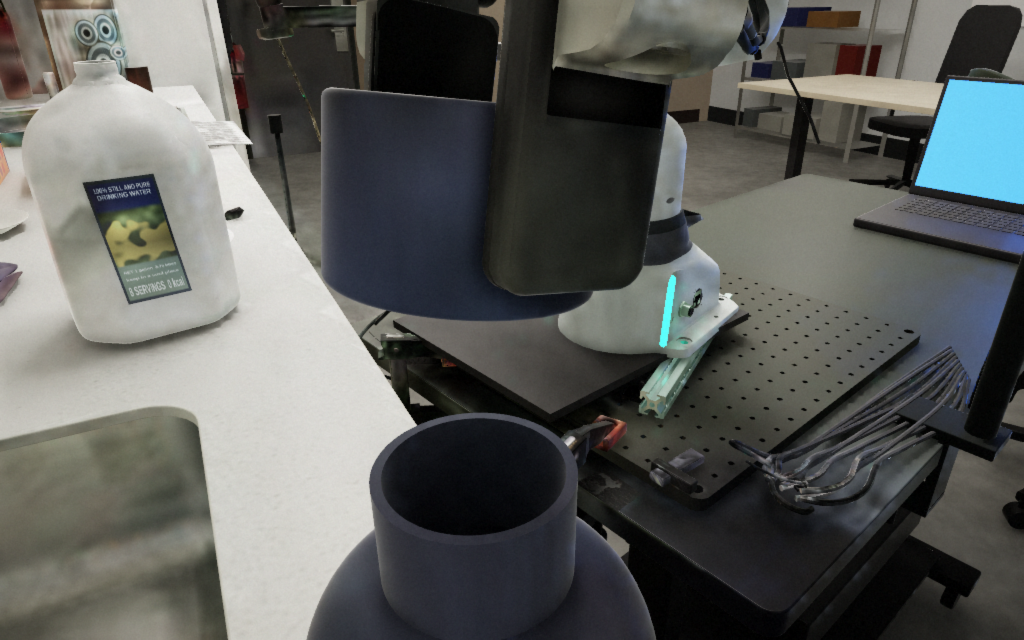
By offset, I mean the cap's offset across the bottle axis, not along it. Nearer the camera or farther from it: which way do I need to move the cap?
Nearer the camera.

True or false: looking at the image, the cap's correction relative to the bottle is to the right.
True

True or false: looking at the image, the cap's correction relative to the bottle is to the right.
True

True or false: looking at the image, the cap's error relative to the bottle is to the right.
False

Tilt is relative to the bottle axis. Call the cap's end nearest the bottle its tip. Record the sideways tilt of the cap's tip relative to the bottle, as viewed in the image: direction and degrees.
Left, 6°

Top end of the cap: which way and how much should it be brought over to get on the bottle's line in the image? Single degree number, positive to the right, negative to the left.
-6°

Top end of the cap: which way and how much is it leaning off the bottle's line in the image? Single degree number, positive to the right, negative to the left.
6°

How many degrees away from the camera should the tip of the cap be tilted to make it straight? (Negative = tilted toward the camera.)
7°
